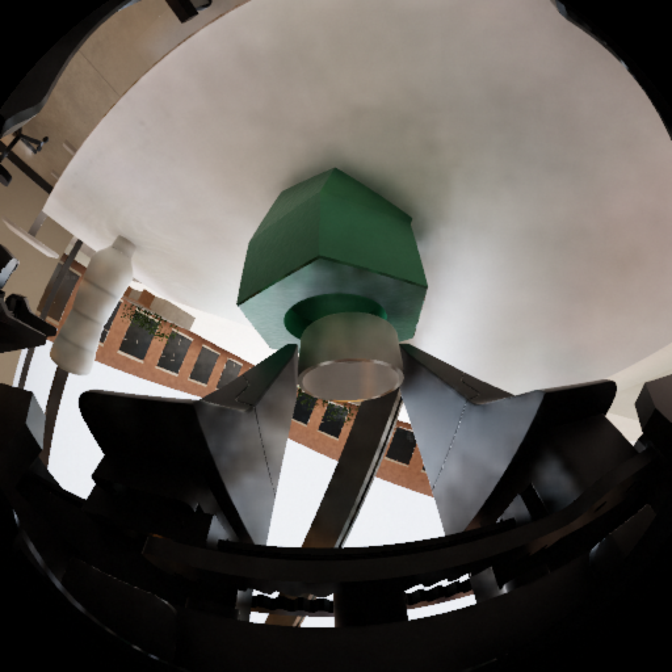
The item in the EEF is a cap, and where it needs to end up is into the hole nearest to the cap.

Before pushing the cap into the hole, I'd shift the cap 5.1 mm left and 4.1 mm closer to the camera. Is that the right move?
No. Tilt the cap's tail end 6.3° farther from the camera, pivoting on its leading end. Then make that move, and slide it straight in.
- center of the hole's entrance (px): (335, 323)
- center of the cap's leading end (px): (349, 338)
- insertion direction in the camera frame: [-0.03, -0.89, 0.45]
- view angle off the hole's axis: 61.0°
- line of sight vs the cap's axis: 57.9°
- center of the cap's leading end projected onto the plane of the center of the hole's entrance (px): (348, 328)
